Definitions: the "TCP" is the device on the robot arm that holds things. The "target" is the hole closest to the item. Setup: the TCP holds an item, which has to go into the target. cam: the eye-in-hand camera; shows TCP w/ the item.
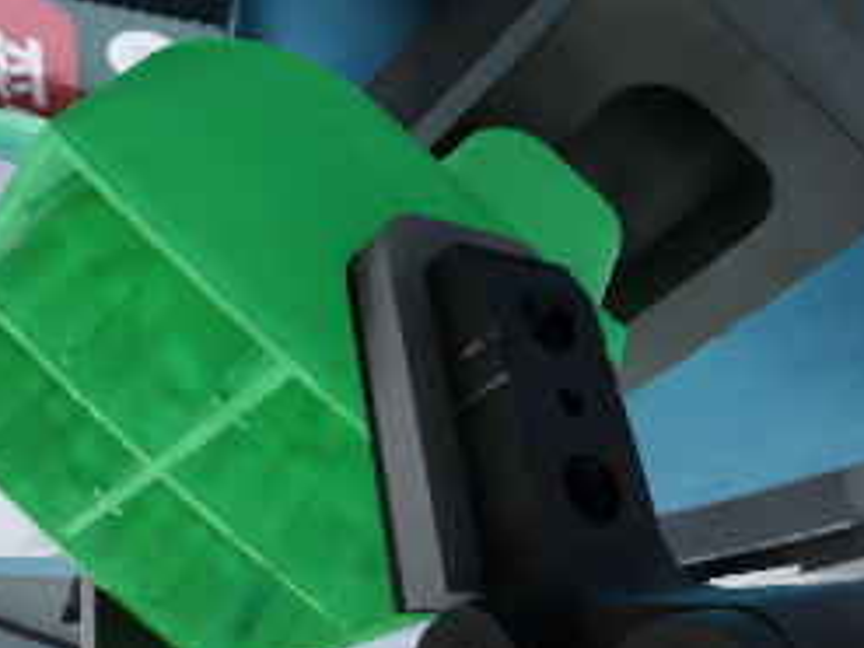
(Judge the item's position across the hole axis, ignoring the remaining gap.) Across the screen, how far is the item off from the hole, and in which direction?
16.9 mm to the left

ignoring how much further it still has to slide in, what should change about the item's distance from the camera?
make it closer

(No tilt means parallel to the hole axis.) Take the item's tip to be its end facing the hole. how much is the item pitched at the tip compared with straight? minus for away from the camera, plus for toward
-3°

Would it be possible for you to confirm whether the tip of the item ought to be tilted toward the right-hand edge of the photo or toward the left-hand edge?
It ought to be tilted toward the left-hand edge.

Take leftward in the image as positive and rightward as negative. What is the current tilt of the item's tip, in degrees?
-2°
